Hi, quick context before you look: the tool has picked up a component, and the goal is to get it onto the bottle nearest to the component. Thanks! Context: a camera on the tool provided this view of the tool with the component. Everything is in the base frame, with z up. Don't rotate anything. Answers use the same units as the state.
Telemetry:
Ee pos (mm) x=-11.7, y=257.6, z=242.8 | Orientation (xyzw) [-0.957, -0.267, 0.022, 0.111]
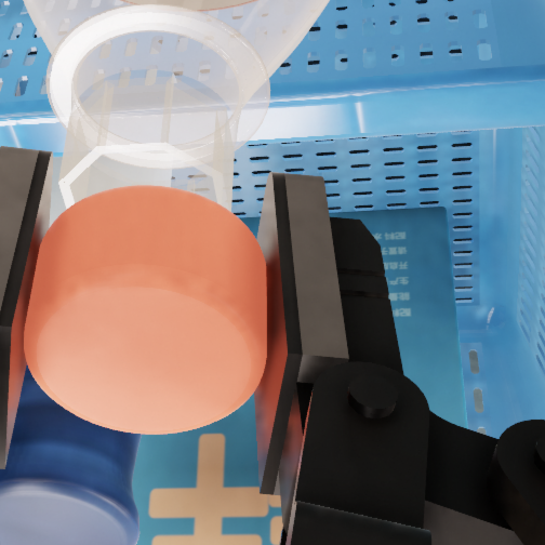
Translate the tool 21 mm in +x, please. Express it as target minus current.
x=21.0, y=0.0, z=0.0
